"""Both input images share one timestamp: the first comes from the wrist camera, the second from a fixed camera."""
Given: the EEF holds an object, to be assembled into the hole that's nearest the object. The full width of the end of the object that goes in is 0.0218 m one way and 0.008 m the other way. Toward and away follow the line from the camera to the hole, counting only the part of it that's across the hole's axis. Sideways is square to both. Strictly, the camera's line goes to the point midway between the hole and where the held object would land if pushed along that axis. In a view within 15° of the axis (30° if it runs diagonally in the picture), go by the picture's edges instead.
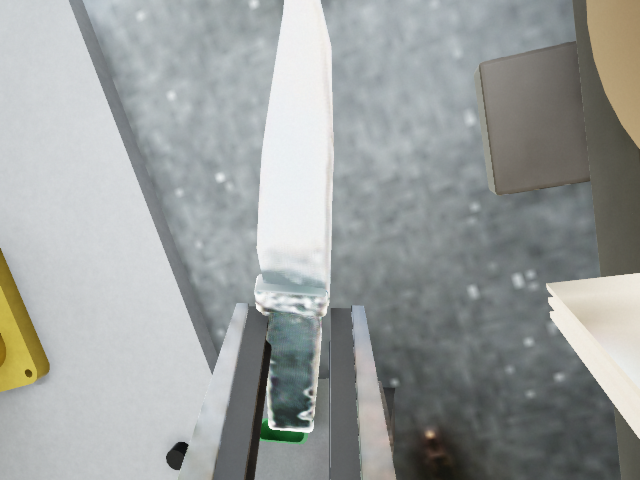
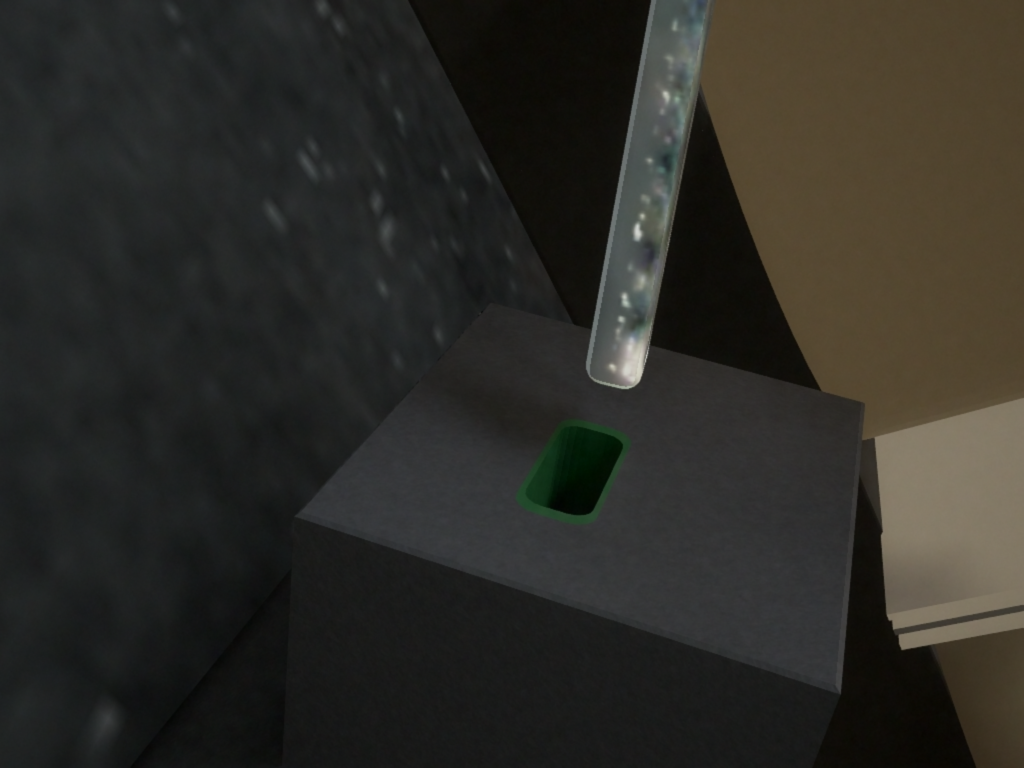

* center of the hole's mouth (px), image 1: [282, 431]
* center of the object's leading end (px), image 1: [291, 424]
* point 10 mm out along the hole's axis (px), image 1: [276, 422]
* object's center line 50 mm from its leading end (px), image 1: [291, 368]
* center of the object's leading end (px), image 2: [615, 375]
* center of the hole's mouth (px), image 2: [576, 467]
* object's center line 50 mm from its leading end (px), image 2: [681, 27]
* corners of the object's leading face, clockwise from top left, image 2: [597, 356], [644, 365], [636, 396], [583, 386]
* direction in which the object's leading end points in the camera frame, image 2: [-0.16, 0.96, 0.25]
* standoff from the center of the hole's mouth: 12.2 mm
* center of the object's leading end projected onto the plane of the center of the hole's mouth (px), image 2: [601, 443]
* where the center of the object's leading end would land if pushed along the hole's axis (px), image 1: [297, 435]

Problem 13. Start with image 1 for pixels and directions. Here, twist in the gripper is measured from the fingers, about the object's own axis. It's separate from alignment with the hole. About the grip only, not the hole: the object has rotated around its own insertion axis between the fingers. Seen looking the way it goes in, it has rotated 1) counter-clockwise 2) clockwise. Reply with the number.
2

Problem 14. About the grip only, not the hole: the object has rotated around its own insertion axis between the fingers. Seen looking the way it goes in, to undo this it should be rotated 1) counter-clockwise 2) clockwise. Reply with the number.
1

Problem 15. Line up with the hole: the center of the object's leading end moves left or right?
left

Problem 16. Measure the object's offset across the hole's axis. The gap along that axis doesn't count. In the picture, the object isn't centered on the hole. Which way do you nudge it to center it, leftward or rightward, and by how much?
Leftward, 5.3 mm

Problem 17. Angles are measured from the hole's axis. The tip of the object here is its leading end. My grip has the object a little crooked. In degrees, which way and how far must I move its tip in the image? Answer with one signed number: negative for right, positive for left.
-13°

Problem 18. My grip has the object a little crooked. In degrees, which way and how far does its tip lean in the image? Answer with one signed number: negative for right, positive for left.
13°

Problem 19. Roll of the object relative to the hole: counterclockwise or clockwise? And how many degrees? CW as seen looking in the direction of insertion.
counterclockwise, 6 deg

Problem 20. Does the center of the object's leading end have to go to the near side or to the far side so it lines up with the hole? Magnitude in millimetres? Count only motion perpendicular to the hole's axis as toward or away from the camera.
far side, 6.9 mm

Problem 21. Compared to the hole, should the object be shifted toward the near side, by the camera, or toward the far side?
Toward the far side, 6.9 mm.

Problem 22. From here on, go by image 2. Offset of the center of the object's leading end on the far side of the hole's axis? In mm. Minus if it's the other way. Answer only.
8.2

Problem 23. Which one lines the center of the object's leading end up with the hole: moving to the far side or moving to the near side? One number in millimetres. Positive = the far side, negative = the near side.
-8.2
